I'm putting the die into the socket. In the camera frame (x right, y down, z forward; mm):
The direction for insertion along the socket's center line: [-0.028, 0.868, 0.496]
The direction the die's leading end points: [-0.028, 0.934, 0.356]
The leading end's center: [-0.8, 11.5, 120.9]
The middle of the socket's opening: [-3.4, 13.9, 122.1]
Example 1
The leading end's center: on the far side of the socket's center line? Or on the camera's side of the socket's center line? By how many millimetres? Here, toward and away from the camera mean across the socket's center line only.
0 mm
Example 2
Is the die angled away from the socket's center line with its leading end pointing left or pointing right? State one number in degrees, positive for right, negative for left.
0
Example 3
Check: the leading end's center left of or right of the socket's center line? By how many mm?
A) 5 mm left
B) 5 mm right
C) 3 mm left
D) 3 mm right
D
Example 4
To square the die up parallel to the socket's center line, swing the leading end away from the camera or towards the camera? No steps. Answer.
away
